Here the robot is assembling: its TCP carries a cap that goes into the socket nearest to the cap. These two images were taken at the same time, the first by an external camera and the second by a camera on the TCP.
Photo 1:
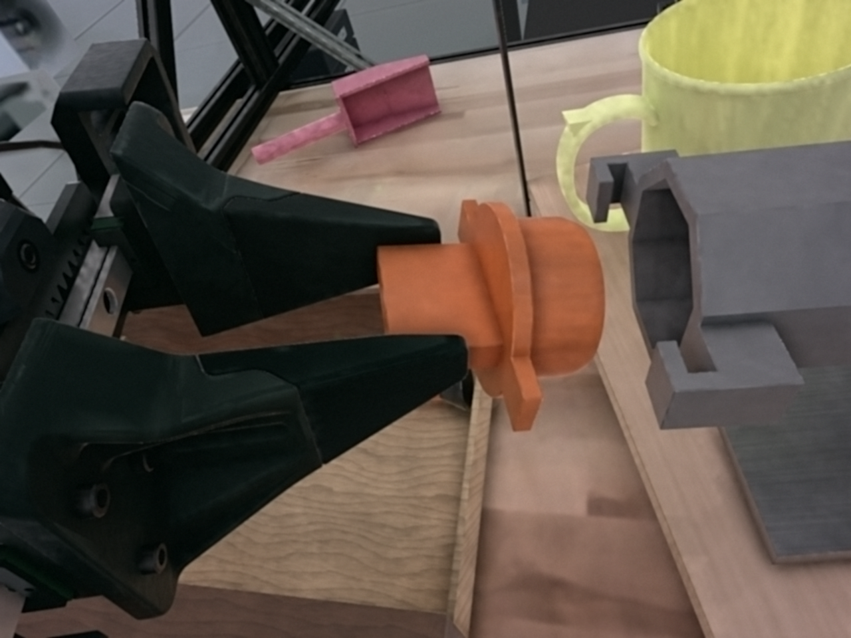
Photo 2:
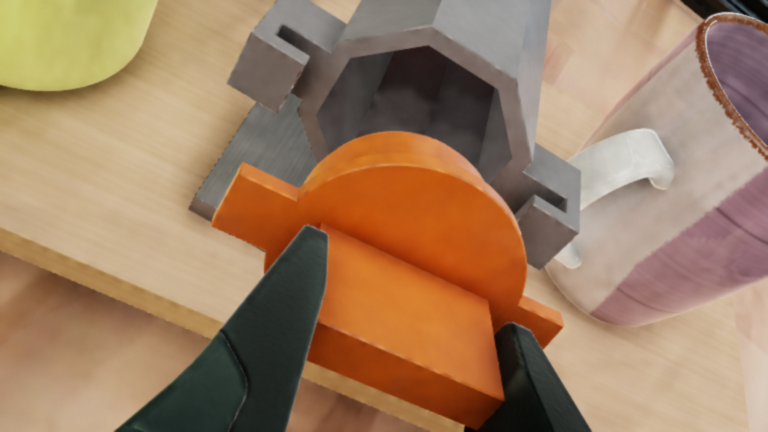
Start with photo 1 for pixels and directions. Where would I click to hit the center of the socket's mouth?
x=658, y=269
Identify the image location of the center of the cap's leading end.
x=572, y=296
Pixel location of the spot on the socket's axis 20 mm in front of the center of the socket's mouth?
x=573, y=276
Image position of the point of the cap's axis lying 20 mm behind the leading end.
x=492, y=300
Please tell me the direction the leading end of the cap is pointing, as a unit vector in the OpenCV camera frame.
[0.99, -0.06, 0.14]
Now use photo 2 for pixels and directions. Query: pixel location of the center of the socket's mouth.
x=412, y=136
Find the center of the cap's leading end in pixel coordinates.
x=394, y=210
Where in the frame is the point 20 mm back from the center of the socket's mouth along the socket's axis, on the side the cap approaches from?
x=394, y=190
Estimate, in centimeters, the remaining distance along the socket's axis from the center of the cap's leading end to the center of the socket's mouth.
2.03 cm
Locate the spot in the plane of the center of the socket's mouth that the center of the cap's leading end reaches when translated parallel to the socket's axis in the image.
x=412, y=155
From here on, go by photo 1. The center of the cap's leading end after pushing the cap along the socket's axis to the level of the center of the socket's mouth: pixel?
x=657, y=289
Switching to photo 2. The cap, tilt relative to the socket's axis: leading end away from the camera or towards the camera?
Away
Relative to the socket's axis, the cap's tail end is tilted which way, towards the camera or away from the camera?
Towards
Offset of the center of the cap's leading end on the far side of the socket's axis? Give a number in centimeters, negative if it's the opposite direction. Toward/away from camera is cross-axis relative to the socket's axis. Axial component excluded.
+0.46
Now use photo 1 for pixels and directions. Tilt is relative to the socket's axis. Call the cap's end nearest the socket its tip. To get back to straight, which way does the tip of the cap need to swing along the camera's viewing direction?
Toward the camera
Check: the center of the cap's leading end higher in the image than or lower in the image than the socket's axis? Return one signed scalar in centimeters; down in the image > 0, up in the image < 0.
+0.46
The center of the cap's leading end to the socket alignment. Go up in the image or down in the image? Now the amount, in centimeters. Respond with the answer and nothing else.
0.46 cm up
